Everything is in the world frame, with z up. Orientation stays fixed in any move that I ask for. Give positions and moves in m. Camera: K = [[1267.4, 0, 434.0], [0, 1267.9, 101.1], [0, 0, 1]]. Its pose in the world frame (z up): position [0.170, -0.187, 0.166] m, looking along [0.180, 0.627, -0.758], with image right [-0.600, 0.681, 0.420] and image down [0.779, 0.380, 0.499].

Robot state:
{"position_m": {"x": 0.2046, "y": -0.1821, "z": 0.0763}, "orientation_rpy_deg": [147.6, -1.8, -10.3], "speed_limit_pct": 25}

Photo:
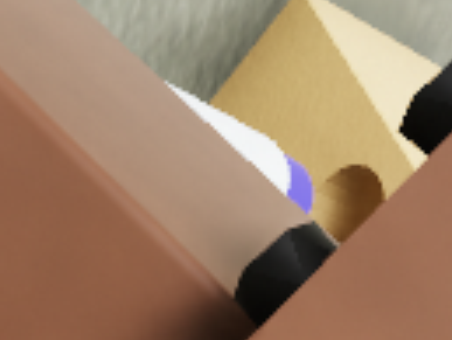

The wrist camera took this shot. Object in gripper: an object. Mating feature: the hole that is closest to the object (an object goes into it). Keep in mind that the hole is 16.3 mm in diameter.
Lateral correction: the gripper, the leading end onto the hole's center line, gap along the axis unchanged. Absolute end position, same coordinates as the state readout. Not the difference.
{"x": 0.2034, "y": -0.1821, "z": 0.0780}
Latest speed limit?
25%
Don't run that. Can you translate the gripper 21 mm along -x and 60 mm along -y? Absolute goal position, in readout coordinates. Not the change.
{"x": 0.1836, "y": -0.2421, "z": 0.0763}
